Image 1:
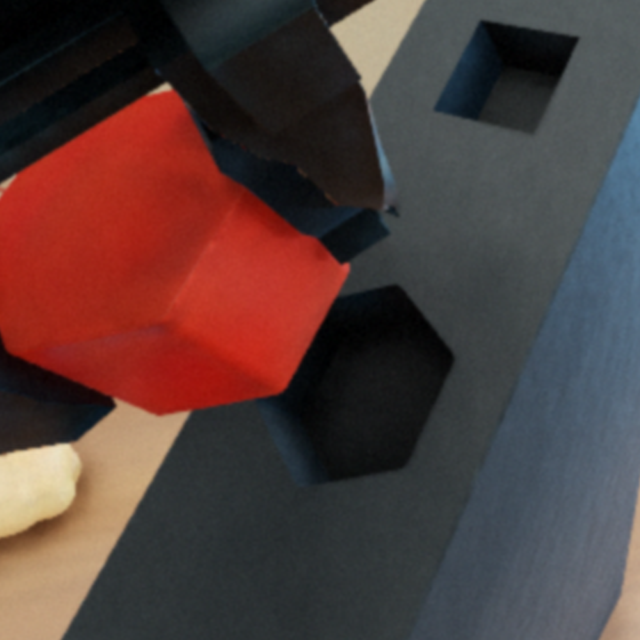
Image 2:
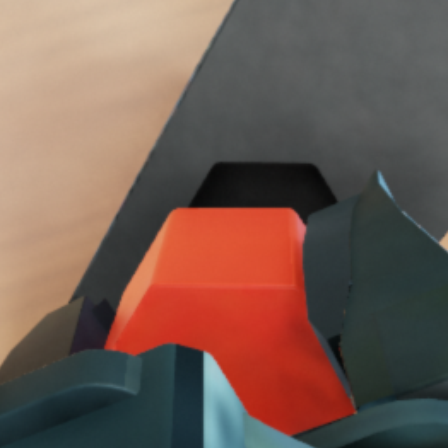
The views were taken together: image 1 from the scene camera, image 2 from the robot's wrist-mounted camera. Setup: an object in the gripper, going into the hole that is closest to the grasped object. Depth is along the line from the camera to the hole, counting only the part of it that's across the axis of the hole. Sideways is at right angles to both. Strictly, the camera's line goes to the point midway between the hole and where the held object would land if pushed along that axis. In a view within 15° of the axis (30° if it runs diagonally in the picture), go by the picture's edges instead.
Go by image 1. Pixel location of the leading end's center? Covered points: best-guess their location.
(230, 294)

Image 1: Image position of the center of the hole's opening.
(352, 379)

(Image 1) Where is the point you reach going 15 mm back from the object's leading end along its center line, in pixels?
(166, 249)

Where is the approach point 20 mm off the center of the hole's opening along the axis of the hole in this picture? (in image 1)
(289, 340)

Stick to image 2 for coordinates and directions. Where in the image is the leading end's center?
(234, 298)

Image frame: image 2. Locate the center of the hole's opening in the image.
(264, 241)

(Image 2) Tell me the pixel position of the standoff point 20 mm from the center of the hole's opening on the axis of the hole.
(256, 285)

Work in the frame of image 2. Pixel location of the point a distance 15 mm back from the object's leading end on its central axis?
(231, 346)

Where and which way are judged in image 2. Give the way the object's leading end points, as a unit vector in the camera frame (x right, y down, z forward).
[0.11, -0.46, 0.88]

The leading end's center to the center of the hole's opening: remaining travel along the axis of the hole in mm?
31.8 mm

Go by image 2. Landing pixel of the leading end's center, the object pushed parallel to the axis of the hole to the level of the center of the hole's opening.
(251, 225)

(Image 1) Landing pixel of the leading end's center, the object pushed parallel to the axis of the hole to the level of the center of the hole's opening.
(338, 364)

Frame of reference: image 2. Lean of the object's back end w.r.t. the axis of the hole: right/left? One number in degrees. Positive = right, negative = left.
+4

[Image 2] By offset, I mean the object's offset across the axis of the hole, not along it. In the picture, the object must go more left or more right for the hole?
More right

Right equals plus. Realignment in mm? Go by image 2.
3.0 mm

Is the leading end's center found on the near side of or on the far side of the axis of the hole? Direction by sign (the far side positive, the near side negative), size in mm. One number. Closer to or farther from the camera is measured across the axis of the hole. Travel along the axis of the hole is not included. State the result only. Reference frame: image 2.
-2.7
